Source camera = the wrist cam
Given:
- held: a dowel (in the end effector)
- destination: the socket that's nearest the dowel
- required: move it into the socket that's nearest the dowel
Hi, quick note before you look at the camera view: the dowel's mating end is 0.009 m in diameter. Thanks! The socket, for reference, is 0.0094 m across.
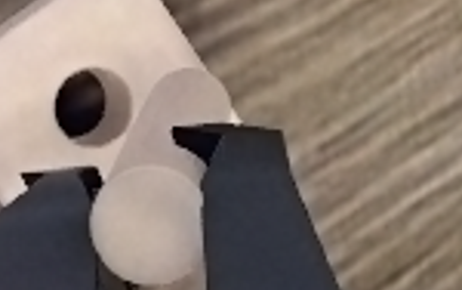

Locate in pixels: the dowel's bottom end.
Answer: (188, 109)
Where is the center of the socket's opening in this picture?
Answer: (93, 107)
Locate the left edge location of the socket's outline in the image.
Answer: (54, 107)
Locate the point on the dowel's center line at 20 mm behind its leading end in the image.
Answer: (174, 144)
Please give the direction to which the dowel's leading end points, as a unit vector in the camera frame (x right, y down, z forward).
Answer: [0.02, -0.03, 1.00]
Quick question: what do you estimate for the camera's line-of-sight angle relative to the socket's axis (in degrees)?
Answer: 12.1
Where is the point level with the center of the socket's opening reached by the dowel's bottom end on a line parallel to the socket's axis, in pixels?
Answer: (121, 97)
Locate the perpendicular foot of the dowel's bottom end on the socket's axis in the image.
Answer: (156, 121)
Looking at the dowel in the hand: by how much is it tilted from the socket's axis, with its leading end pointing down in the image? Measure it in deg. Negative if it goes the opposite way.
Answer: -6.2
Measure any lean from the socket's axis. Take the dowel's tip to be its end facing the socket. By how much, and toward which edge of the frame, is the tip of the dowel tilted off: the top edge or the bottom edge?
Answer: 6.2° toward the top edge
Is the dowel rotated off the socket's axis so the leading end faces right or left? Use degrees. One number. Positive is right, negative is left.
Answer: +19.1
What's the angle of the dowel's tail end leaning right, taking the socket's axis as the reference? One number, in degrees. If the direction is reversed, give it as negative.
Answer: -19.1
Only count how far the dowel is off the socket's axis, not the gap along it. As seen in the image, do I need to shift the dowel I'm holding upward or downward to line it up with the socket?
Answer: downward
